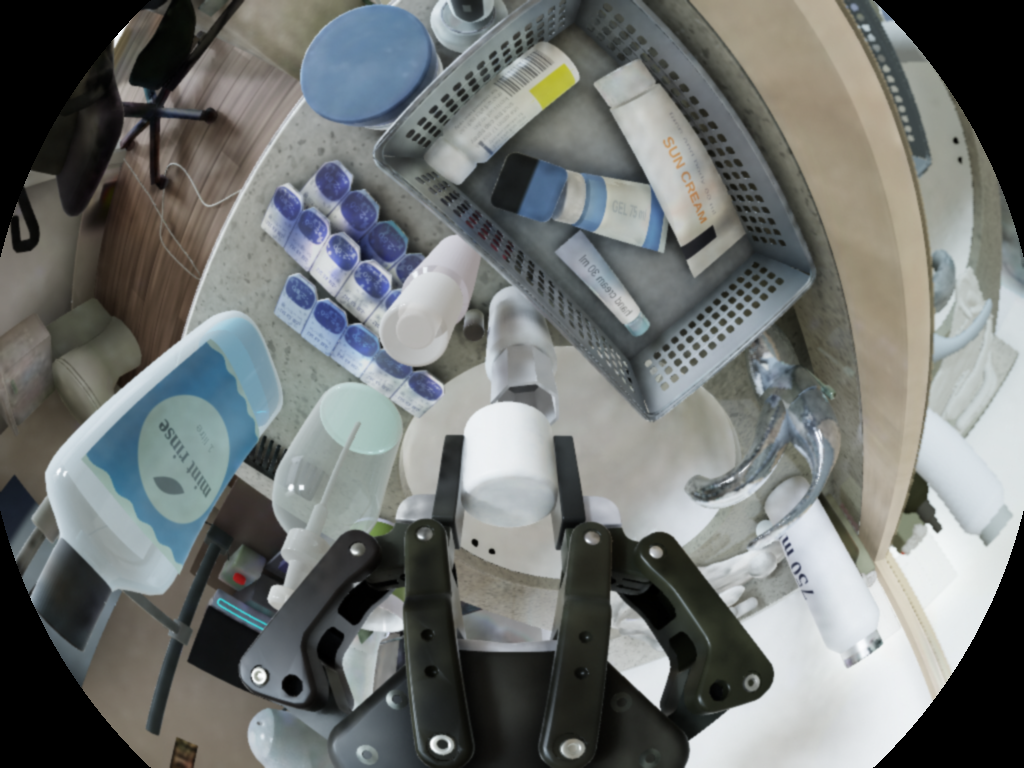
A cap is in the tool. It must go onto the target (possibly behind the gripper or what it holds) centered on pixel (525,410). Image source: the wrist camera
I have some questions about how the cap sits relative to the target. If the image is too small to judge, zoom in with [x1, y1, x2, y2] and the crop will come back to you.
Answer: [400, 330, 620, 550]
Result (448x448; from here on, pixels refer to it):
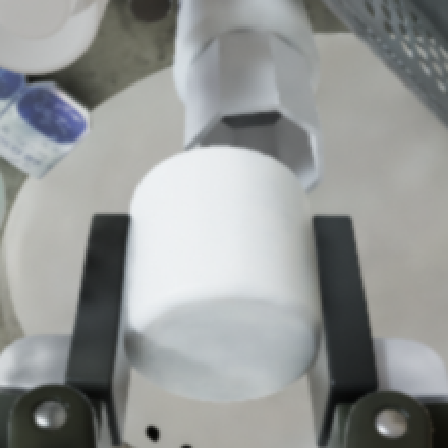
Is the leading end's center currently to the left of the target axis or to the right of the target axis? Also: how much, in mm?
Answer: Left, 8 mm
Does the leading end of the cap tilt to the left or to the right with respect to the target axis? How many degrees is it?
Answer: 0°
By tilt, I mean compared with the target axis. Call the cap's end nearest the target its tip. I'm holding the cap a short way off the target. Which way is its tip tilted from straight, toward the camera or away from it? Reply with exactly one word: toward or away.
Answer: toward
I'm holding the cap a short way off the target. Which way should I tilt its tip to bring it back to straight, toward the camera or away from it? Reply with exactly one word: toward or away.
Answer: away
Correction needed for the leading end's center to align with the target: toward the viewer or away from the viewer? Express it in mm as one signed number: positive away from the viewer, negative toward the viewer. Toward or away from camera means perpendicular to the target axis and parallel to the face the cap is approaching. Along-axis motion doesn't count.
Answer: -5
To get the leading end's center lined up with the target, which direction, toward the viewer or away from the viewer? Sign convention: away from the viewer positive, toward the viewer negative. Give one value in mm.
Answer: -5
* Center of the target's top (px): (255, 164)
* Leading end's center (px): (219, 209)
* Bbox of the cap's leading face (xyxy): [132, 141, 307, 266]
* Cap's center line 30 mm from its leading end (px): (222, 334)
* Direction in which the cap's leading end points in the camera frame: [-0.02, -0.59, 0.81]
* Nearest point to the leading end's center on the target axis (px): (257, 185)
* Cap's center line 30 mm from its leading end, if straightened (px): (222, 325)
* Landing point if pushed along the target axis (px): (219, 187)
